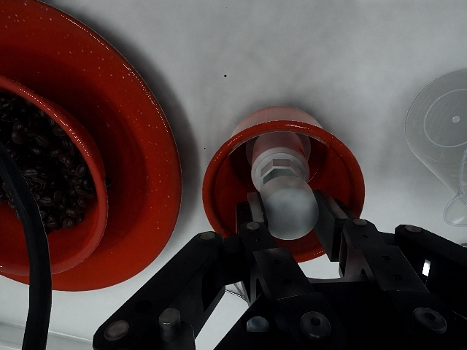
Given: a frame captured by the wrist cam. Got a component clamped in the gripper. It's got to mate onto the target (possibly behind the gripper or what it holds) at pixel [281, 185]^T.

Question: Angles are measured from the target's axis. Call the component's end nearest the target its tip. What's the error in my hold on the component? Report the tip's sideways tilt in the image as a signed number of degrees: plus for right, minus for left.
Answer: -8°
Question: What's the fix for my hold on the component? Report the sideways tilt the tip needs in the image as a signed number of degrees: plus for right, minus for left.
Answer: 8°
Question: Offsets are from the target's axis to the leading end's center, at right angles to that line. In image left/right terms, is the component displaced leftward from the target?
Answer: No
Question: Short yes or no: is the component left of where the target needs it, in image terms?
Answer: No
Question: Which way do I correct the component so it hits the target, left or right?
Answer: left
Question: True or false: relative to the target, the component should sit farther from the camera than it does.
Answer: False
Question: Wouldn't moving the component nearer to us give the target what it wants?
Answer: Yes
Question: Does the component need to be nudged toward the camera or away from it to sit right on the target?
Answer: Toward it
